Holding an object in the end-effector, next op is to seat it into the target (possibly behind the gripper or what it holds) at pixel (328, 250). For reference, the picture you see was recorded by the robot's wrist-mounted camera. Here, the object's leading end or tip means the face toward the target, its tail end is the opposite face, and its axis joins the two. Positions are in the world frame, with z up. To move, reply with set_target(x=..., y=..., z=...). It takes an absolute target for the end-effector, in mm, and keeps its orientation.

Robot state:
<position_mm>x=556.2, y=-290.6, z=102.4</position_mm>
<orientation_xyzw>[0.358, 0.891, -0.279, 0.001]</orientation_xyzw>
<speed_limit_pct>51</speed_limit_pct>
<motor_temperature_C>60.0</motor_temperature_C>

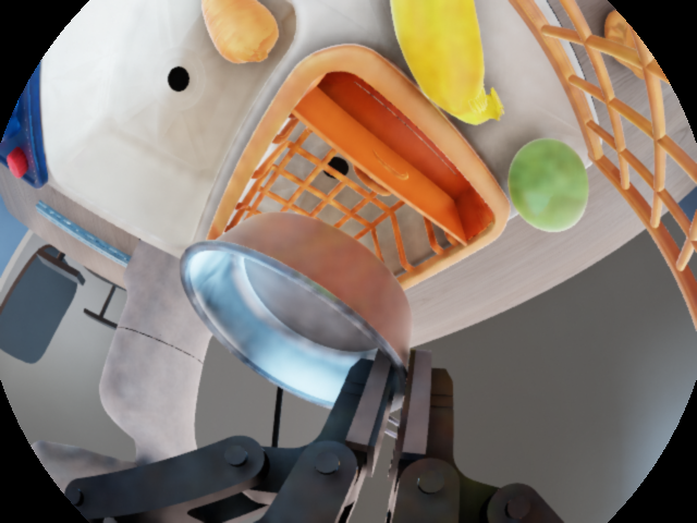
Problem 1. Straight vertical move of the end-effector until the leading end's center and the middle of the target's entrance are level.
set_target(x=556.2, y=-290.6, z=73.9)
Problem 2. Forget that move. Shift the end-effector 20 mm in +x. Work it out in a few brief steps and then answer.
Now at x=556.2, y=-290.6, z=102.4
Move by x=20.0, y=0.0, z=0.0
x: 556.2 + 20.0 = 576.2
y: -290.6 + 0.0 = -290.6
z: 102.4 + 0.0 = 102.4
=> set_target(x=576.2, y=-290.6, z=102.4)
